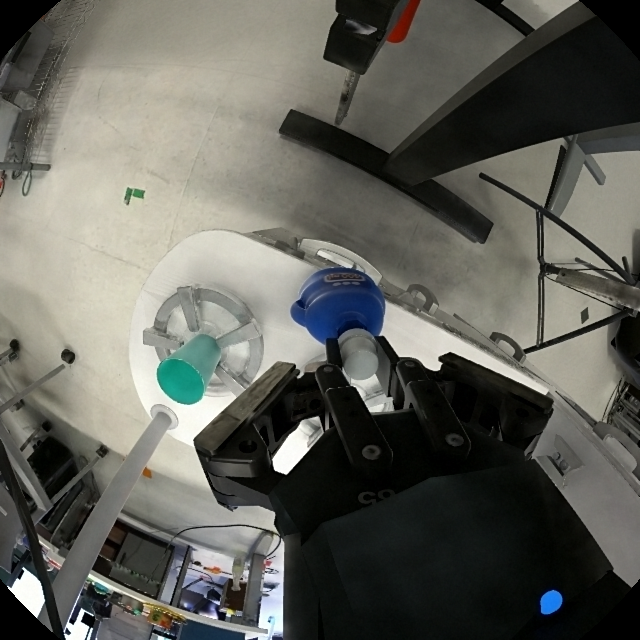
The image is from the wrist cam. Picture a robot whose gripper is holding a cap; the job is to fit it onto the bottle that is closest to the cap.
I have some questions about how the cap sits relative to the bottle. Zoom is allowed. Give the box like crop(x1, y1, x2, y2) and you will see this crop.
crop(290, 290, 390, 390)
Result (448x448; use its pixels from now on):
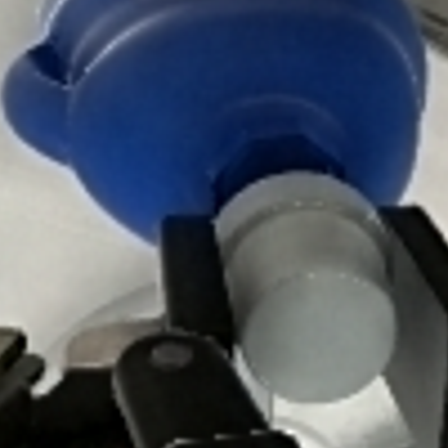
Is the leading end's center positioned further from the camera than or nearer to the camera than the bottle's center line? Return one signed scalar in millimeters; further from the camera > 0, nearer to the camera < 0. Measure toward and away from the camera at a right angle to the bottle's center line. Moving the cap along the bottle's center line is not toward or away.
5.9
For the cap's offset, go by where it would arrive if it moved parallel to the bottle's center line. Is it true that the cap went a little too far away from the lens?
Yes
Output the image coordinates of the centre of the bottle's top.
(280, 199)
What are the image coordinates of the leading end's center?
(295, 256)
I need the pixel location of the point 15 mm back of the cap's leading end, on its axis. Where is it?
(310, 306)
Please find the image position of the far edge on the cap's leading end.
(317, 332)
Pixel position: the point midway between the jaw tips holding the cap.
(290, 275)
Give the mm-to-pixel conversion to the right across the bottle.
7.2
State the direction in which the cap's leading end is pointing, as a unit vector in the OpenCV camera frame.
[-0.01, -0.34, 0.94]
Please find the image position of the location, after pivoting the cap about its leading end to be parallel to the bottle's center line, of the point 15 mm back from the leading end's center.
(309, 306)
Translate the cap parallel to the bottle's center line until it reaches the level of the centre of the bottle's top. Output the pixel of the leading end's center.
(289, 236)
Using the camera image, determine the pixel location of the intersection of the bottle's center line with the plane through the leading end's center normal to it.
(286, 217)
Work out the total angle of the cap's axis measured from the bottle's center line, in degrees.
0
